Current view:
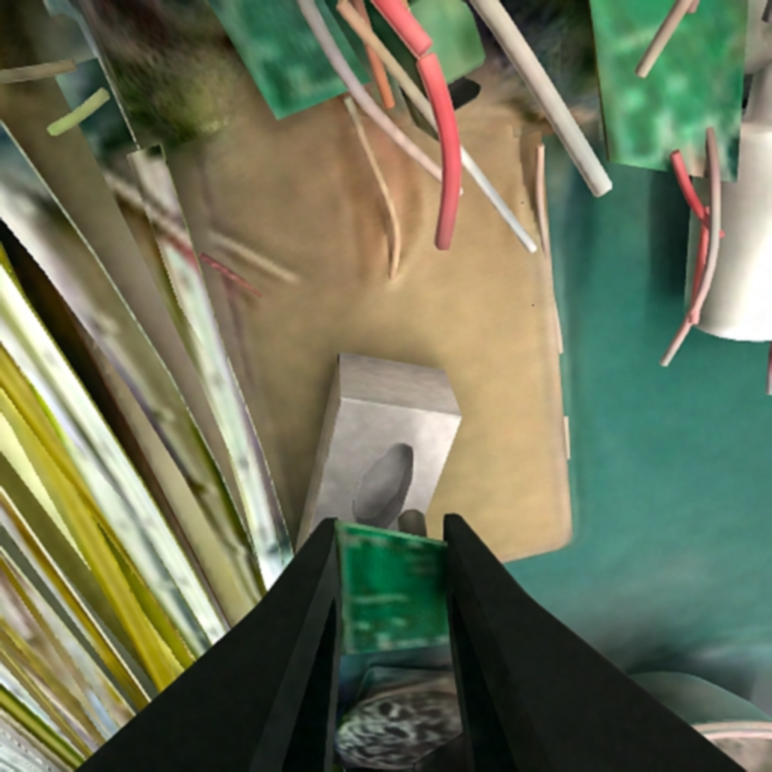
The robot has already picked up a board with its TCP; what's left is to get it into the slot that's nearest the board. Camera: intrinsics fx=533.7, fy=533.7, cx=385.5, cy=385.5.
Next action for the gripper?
Shift the board 0.6 mm left and 5.2 mm toward the camera. Then guide it straight in.
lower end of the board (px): (391, 555)
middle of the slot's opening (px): (381, 494)
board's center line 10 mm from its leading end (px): (395, 593)
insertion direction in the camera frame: [-0.09, -0.51, 0.85]
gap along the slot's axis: 13.8 mm
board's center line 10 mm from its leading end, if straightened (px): (396, 593)
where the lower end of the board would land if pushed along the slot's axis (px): (385, 510)
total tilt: 1 deg
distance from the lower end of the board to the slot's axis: 5.3 mm
